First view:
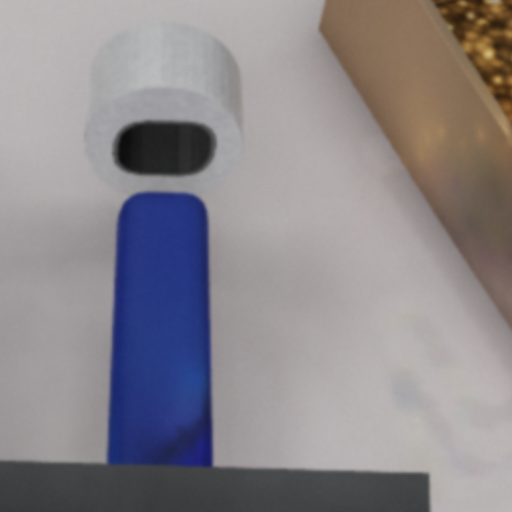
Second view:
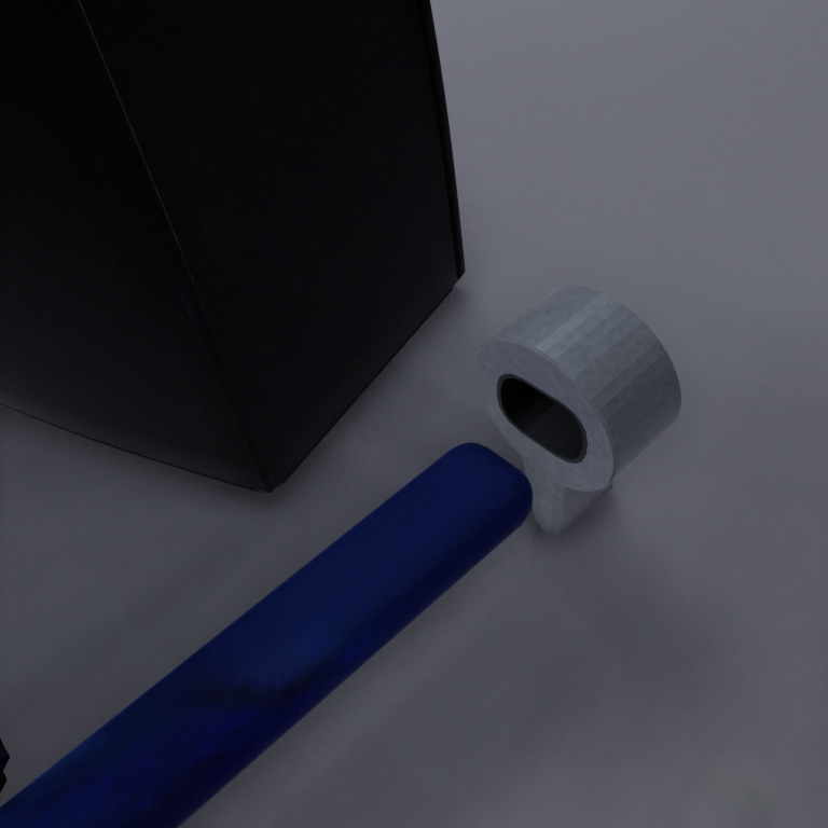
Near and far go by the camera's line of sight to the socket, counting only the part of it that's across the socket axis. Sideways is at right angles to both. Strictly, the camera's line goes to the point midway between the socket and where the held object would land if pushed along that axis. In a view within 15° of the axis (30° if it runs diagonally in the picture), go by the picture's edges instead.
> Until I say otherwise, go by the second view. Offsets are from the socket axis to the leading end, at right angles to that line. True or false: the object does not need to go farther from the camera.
True

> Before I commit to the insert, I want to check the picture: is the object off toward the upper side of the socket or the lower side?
It's off toward the lower side in the picture.
